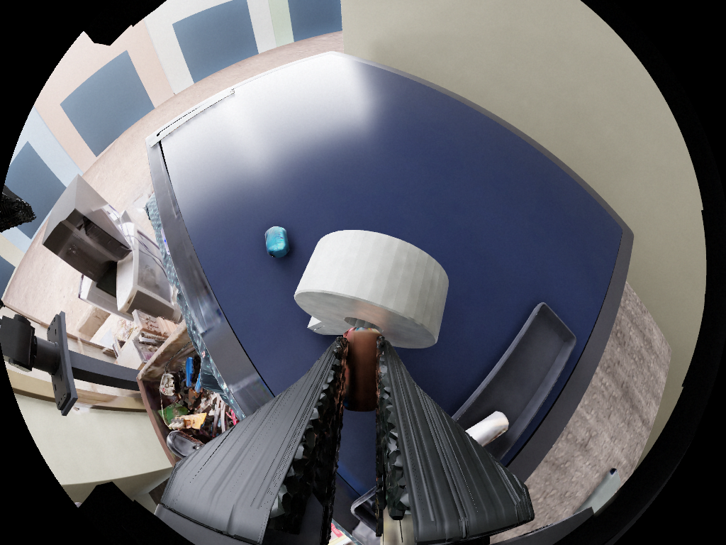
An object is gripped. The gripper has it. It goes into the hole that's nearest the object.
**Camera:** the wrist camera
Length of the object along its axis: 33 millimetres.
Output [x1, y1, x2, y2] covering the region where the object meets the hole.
[270, 300, 410, 440]
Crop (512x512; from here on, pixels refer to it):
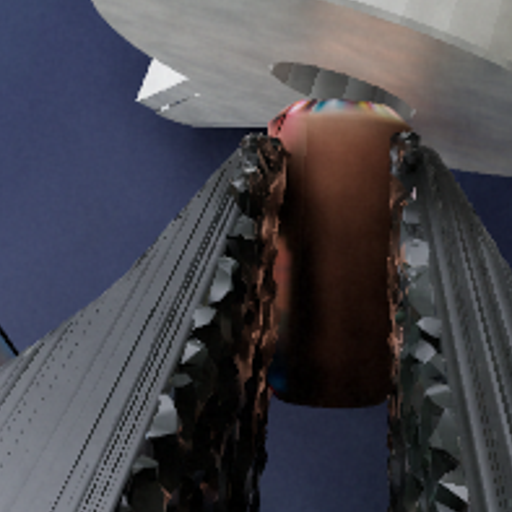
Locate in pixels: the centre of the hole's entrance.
[341, 92]
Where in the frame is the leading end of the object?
[341, 107]
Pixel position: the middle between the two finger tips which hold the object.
[338, 181]
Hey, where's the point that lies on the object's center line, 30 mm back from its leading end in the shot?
[329, 374]
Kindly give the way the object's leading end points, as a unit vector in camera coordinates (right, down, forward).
[0.04, -0.93, 0.37]
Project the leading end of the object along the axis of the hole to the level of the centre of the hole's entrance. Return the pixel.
[346, 90]
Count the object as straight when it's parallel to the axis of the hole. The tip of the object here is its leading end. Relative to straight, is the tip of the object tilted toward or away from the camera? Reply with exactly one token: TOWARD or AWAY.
TOWARD
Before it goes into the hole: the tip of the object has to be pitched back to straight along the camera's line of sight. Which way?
Away from the lens
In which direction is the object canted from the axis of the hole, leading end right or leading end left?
left
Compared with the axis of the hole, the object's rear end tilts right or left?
right
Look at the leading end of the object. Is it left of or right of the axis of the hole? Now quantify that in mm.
right, 1 mm
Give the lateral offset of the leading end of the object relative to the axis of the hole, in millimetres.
2 mm
